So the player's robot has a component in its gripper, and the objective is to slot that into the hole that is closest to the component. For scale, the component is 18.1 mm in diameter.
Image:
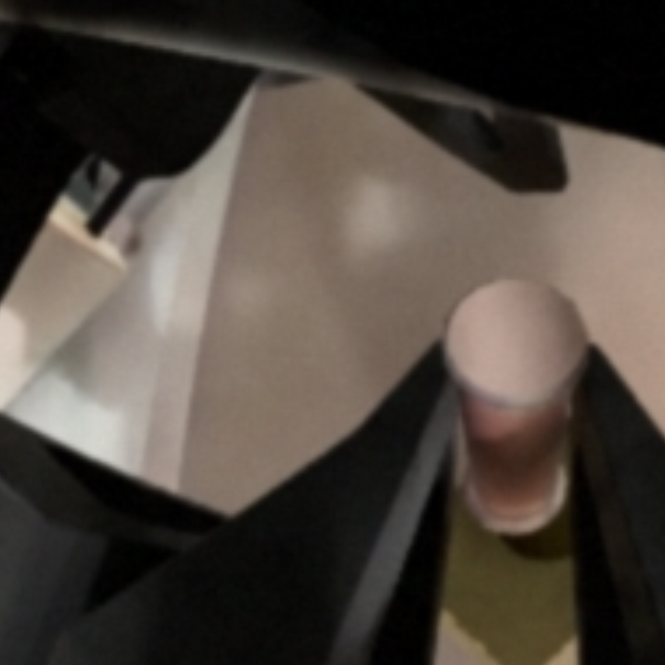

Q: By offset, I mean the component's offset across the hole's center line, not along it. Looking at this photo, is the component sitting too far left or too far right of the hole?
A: It's sitting too far left.
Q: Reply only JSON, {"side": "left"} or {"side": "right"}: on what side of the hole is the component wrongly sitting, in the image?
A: {"side": "left"}
